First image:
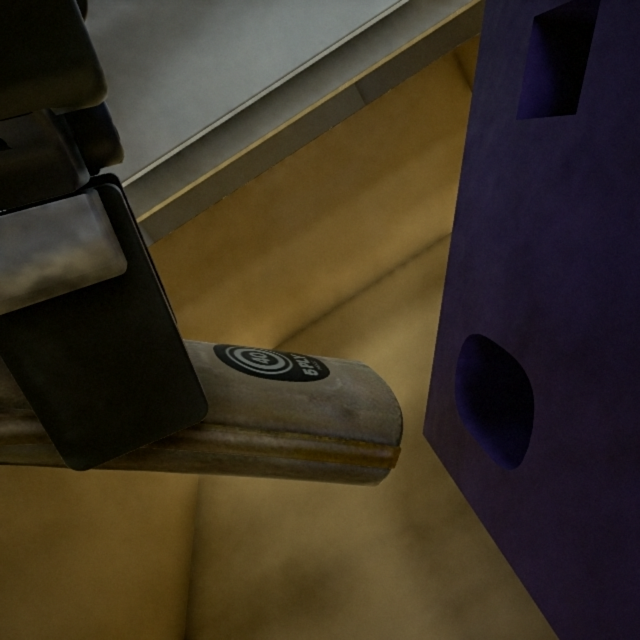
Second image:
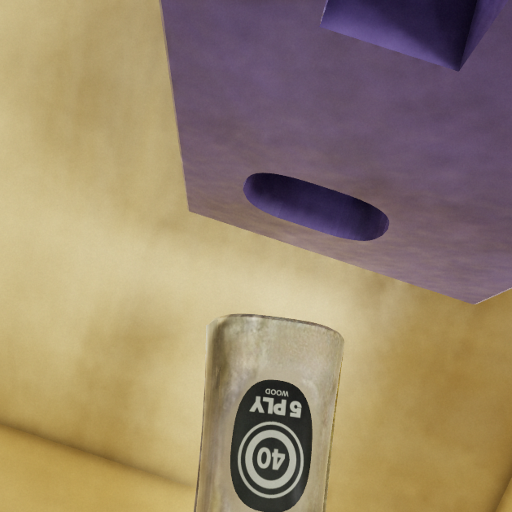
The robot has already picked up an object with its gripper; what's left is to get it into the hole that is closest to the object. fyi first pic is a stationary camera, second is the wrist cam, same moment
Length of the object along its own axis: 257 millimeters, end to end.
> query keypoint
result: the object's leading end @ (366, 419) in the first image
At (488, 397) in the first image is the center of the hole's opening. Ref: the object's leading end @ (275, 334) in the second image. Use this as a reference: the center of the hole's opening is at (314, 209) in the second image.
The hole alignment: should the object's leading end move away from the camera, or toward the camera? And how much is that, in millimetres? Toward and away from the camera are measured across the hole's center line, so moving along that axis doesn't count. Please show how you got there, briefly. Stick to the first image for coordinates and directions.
The first image: leading end at (366, 419), hole at (488, 397)
The second image: leading end at (275, 334), hole at (314, 209)
Let g be the gap along the axis, d the offset away from the first image's camera, and s the offset downward in the first image
s ≈ 4.2 mm
In the first image it looks 29.2 mm out along the axis: 0.87 g + 0.49 d - 0.01 s = 29.2
In the second image it looks 0.0 mm across the axis (right is positive): -0.88 d + 0.48 s = 0.0
Solving: g = 32.3 mm, d = 2.3 mm
Final answer: toward, 2.3 mm

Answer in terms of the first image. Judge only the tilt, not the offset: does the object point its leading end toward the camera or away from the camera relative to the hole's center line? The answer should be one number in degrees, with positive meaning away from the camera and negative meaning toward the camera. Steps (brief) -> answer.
If it were straight, the object would be seen about 74° from end-on
It's seen about 59° from end-on
Its tail end leans 74 - 59 = 15° toward the camera, so its leading end points away from the camera
Final answer: 15

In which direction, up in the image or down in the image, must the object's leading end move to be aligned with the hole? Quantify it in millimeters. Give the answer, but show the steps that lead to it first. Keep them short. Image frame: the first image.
Leading end at (366, 419), hole at (488, 397)
Gap along the axis ≈ 32.3 mm
Pushed straight in, it lands at (485, 414)
Its miss has a component of 16.7 px down in the image
Scale that way ≈ 3.93 px/mm
Offset = 16.7 / 3.93 = 4.2 mm
Final answer: up, 4.2 mm
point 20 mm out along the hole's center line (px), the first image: (415, 400)
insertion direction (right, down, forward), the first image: [0.98, -0.01, 0.18]
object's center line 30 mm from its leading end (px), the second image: (260, 460)
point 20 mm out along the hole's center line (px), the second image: (291, 283)
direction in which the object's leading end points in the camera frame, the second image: [0.12, -0.85, 0.50]
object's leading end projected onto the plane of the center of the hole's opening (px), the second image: (312, 215)

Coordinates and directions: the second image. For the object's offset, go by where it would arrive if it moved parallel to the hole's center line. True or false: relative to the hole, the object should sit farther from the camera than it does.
False

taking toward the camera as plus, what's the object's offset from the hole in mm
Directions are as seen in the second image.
-4.8 mm
